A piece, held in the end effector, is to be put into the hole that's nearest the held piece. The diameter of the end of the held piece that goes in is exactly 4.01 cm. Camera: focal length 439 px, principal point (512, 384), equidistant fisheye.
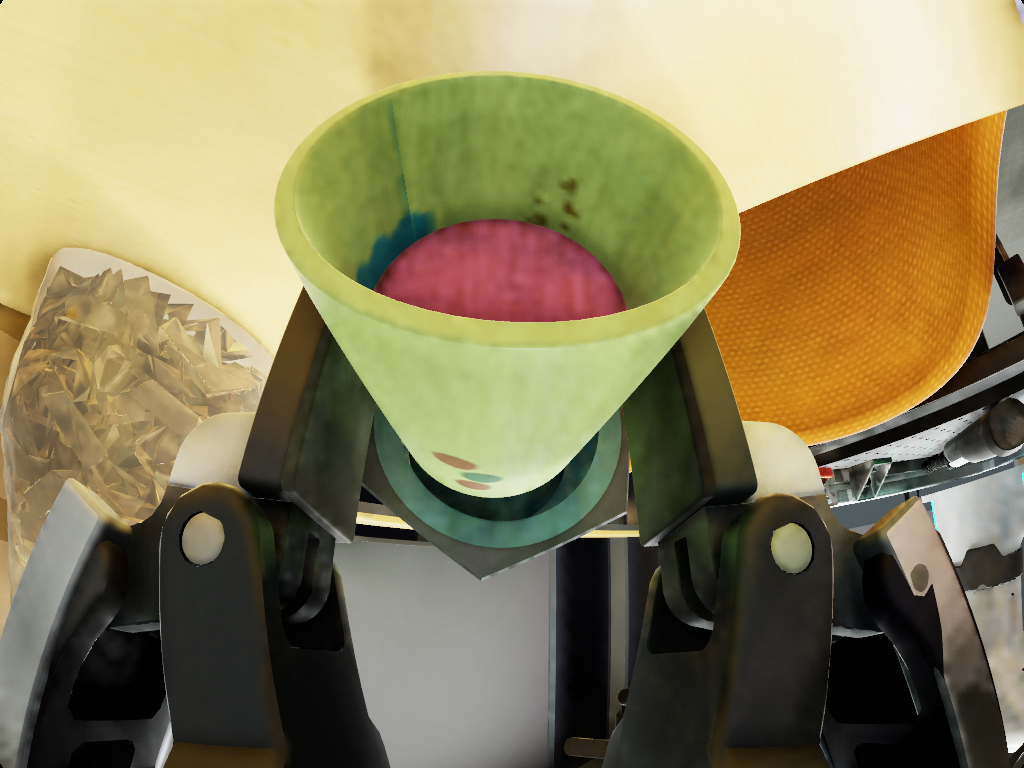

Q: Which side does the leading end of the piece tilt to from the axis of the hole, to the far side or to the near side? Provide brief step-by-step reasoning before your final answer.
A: Leading end at (492, 408)
50 mm back along its center line: (509, 195)
If it were straight, that would be at (550, 240)
The difference has a component of 32.0 px to the far side
At about 7.17 px/mm, that's 32.0 / 7.17 = 4.5 mm
Its back end leans asin(4.5 / 50) = 5° that way, so its leading end points to the near side
Final answer: near side
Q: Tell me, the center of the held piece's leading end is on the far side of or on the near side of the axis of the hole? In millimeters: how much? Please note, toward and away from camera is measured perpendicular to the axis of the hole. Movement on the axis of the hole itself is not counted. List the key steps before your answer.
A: Leading end at (492, 408), hole at (501, 418)
Gap along the axis ≈ 2.7 mm
Pushed straight in, it lands at (490, 413)
Its miss has a component of 1.2 px to the far side
Scale that way ≈ 4.71 px/mm
Offset = 1.2 / 4.71 = 0.3 mm
Final answer: far side, 0.3 mm
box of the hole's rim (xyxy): [399, 328, 598, 520]
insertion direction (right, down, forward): [-0.15, 0.37, 0.92]
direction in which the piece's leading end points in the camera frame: [-0.07, 0.48, 0.87]
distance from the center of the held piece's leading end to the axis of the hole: 2.4 mm
